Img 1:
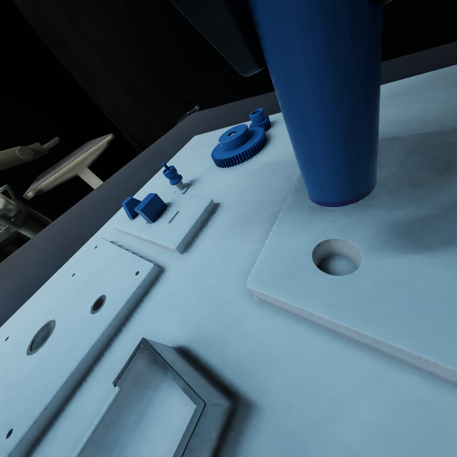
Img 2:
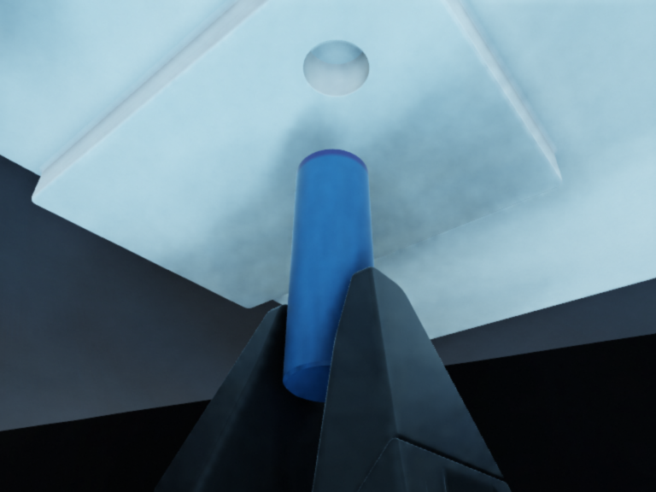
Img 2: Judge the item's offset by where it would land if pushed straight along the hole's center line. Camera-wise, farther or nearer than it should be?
Farther
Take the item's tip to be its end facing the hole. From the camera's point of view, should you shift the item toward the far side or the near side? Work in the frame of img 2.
The near side
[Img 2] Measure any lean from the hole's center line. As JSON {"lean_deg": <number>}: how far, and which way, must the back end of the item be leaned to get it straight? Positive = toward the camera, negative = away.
{"lean_deg": -5}
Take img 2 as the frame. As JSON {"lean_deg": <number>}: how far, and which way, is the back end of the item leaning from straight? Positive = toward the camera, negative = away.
{"lean_deg": 5}
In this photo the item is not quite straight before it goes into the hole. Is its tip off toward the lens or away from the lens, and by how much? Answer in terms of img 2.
Away from the lens, 5°
